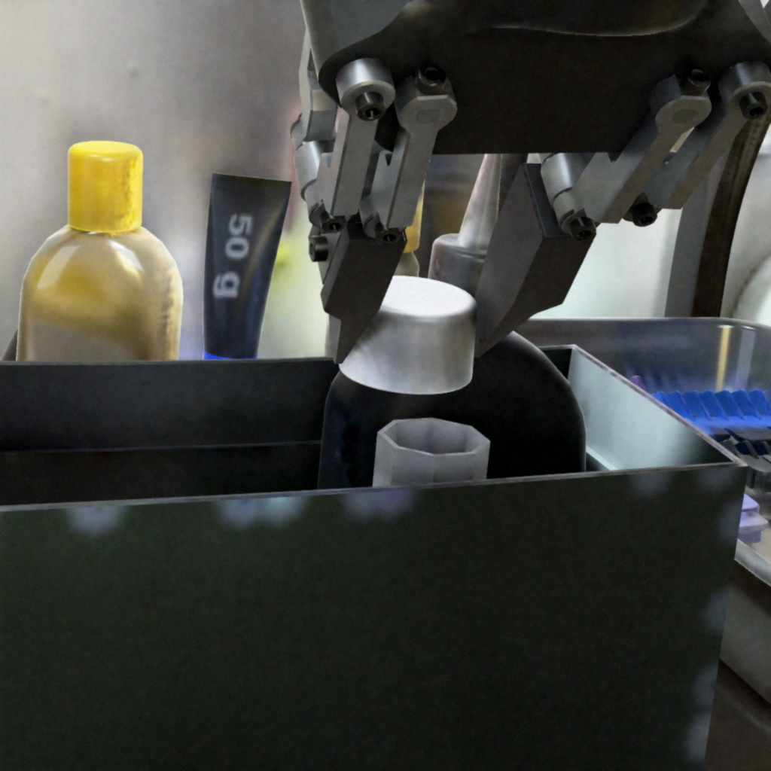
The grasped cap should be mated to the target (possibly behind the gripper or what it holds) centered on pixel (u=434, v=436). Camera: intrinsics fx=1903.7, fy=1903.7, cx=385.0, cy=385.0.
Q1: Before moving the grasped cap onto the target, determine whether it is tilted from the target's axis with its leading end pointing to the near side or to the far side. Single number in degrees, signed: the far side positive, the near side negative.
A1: 2
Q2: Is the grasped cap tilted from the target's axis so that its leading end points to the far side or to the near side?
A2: Far side
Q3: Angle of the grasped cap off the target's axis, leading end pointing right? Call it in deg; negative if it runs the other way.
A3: 0
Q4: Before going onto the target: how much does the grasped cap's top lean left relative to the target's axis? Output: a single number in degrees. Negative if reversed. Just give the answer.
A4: 0
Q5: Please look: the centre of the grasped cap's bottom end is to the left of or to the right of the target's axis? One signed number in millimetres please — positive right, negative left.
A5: -8.5
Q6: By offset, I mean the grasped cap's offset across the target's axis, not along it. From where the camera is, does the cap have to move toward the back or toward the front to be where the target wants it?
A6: back
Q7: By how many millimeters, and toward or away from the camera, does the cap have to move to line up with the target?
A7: 3.5 mm away from the camera.
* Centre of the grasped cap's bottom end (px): [405, 371]
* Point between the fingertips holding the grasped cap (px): [399, 347]
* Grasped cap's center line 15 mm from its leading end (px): [410, 311]
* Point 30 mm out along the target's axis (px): [446, 318]
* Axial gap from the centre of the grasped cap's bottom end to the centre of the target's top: 17.1 mm
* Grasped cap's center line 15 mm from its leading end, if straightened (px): [411, 310]
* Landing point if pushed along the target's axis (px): [399, 438]
